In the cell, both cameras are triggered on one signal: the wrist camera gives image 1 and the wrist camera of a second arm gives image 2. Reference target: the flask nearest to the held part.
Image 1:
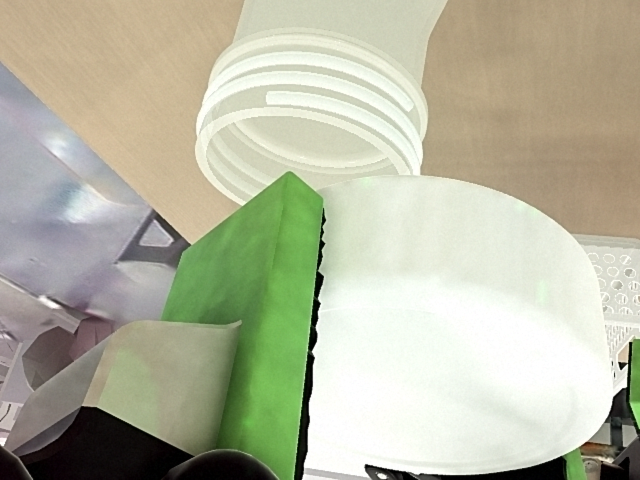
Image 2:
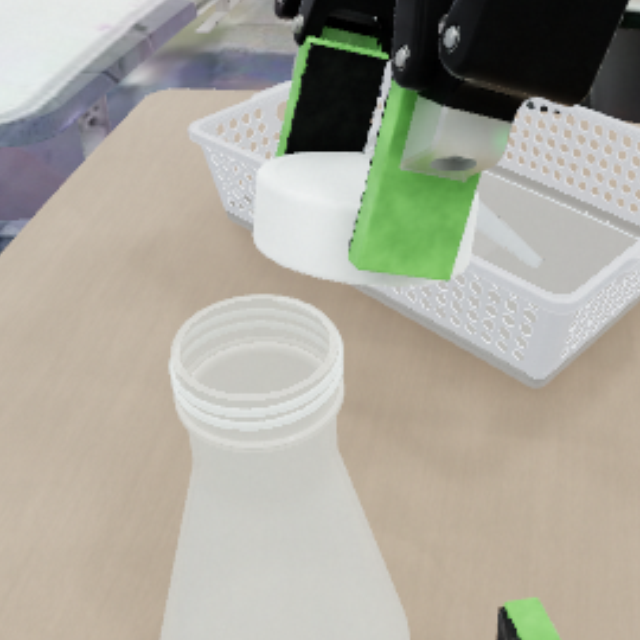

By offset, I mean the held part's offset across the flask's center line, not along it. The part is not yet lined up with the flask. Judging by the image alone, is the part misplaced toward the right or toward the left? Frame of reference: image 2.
Toward the right
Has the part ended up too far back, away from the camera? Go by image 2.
Yes
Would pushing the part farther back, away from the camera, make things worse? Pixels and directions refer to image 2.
Yes
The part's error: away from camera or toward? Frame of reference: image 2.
Away from the camera.
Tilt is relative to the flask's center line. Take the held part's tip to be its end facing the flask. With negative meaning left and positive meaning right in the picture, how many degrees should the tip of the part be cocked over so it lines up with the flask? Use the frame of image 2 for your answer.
7°
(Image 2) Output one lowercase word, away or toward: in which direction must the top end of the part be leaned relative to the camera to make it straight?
toward
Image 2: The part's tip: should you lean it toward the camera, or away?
away
